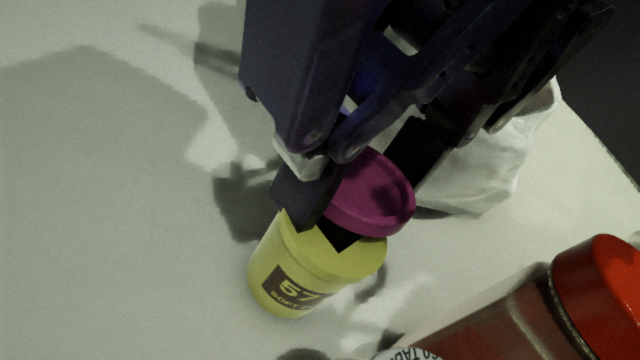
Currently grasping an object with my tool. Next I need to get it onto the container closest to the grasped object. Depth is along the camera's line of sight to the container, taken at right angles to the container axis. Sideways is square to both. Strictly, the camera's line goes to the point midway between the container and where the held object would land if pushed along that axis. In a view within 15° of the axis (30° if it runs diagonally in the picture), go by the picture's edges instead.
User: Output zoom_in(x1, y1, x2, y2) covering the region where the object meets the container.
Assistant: zoom_in(170, 80, 450, 360)
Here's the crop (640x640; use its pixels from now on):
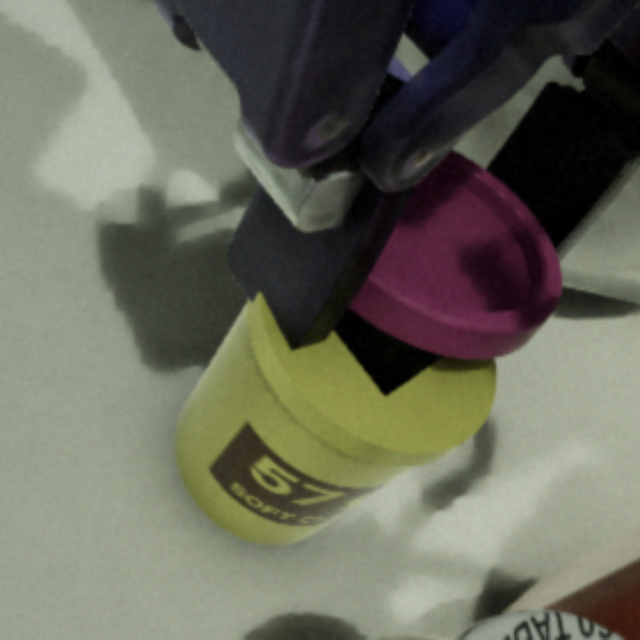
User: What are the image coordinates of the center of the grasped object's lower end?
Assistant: [419, 246]
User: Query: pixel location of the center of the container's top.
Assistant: [384, 326]
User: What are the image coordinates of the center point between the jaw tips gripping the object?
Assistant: [386, 289]
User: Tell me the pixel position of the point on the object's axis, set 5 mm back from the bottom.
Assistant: [432, 226]
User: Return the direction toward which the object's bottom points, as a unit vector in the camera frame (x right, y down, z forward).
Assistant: [-0.41, 0.70, 0.58]
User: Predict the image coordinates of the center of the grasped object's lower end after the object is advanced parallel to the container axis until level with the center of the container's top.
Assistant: [404, 262]
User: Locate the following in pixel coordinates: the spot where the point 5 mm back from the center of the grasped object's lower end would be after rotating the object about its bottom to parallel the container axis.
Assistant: [434, 229]
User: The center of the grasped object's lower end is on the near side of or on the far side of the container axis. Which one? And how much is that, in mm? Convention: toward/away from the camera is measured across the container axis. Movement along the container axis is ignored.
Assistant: Far side, 16.1 mm
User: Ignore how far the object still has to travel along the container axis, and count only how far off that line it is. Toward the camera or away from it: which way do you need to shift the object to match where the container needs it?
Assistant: Toward
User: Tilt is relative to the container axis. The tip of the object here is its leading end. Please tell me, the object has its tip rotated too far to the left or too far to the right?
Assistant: Too far to the right.
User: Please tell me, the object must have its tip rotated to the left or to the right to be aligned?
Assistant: To the left.
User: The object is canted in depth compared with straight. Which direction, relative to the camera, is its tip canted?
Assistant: Toward the camera
